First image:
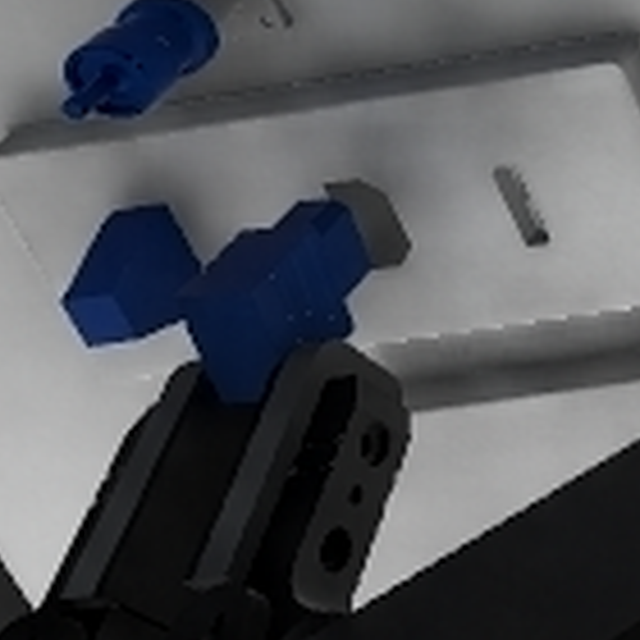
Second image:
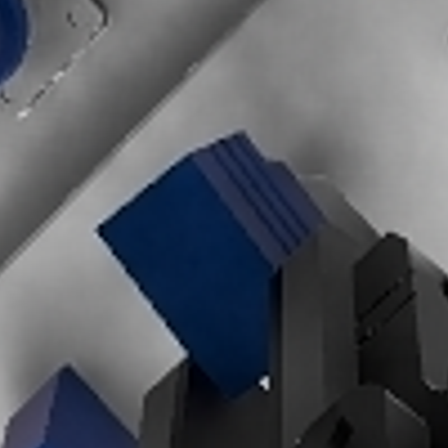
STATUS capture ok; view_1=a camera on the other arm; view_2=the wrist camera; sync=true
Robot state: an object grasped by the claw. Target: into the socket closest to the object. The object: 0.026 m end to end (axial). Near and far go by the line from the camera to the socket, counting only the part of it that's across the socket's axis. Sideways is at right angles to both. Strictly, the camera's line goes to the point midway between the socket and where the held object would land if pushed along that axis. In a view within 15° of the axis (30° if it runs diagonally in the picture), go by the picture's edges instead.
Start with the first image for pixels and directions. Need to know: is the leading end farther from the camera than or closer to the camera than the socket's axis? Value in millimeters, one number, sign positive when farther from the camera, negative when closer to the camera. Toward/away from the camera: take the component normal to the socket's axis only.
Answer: -2.9
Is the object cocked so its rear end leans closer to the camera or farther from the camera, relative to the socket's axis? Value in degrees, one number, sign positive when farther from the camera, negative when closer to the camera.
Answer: -1
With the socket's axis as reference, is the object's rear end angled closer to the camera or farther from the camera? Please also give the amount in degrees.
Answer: 1° closer
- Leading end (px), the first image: (337, 239)
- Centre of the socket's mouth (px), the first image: (371, 224)
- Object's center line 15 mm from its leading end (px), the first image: (280, 300)
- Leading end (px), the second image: (290, 231)
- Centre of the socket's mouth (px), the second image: (328, 247)
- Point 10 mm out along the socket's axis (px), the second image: (301, 266)
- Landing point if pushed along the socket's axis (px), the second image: (313, 216)
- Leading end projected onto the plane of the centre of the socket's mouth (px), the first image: (368, 207)
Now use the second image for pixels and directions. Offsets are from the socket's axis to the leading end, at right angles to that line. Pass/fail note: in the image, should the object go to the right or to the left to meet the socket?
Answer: To the right
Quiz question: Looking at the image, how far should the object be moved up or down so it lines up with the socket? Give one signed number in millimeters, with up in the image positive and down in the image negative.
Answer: -3.2 mm
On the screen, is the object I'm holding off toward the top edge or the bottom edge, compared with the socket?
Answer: top
